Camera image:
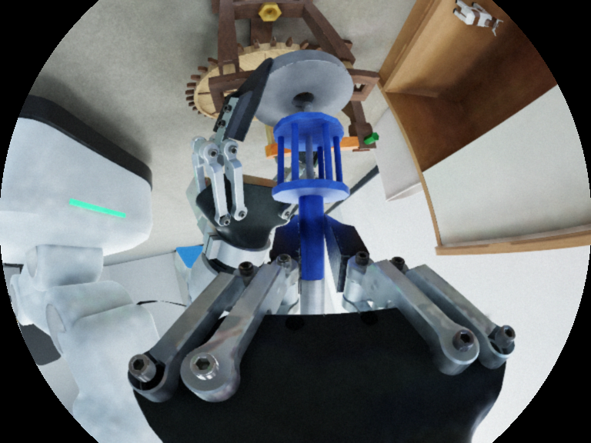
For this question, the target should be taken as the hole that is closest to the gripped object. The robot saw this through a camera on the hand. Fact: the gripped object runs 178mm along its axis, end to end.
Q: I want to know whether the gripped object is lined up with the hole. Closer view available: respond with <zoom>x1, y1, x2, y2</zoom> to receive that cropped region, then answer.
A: <zoom>250, 70, 350, 170</zoom>
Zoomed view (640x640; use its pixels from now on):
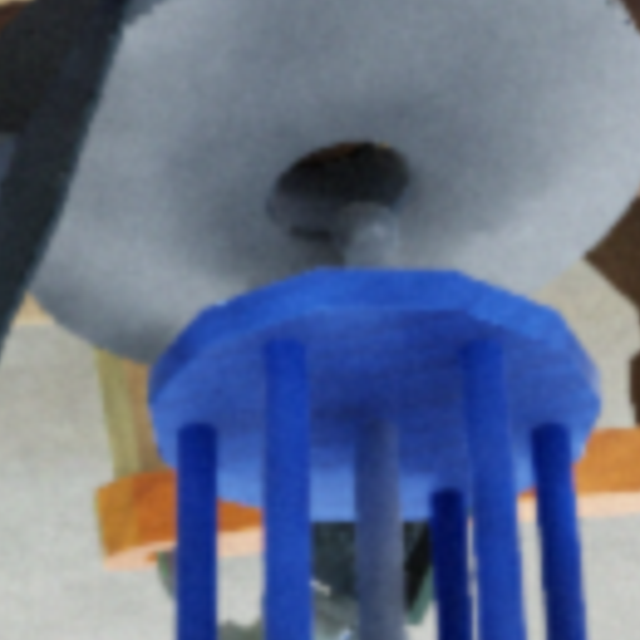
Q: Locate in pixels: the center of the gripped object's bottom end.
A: [364, 208]
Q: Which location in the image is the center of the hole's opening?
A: [343, 192]
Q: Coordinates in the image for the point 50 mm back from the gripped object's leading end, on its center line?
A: [380, 577]
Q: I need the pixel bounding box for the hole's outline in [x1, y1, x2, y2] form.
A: [272, 144, 415, 237]
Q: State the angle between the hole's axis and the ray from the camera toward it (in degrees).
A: 50°
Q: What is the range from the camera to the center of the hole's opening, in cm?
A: 16.4 cm
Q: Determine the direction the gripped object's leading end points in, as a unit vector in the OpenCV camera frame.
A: [-0.01, -1.00, 0.09]
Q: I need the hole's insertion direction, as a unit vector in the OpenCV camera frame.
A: [-0.22, -0.97, 0.12]
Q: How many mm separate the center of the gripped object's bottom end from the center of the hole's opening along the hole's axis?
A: 1.0 mm
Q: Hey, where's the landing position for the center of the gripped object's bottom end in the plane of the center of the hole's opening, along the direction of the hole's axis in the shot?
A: [362, 202]
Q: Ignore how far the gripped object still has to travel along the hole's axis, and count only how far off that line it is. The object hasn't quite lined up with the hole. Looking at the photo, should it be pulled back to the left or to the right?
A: It should be pulled back to the left.
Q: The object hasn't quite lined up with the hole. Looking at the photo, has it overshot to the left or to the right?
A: It has overshot to the right.
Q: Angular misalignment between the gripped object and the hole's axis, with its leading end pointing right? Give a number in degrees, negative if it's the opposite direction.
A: +12
